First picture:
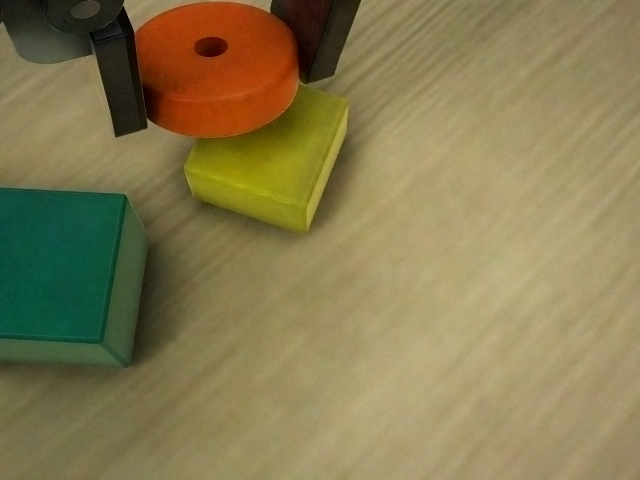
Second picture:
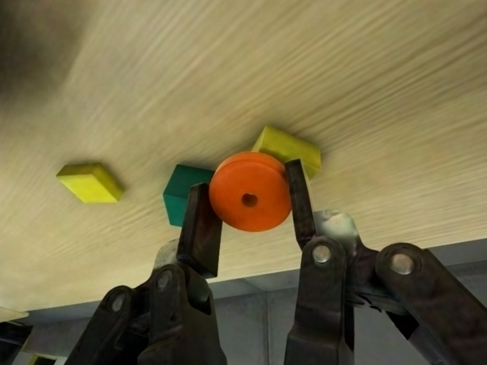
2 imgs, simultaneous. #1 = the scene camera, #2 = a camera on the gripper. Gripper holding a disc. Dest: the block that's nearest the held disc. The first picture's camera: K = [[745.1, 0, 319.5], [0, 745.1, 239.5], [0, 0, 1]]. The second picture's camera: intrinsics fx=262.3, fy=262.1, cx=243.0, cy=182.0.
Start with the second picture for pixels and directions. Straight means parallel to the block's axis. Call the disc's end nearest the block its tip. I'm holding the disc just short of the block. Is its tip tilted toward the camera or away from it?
Away from the camera.

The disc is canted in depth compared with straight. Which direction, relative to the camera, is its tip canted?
Away from the camera

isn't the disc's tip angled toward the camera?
no

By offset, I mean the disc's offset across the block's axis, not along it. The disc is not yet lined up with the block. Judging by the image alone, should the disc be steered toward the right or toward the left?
Toward the right

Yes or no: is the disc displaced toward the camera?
Yes

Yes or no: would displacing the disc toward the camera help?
No

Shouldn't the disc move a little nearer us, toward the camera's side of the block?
No
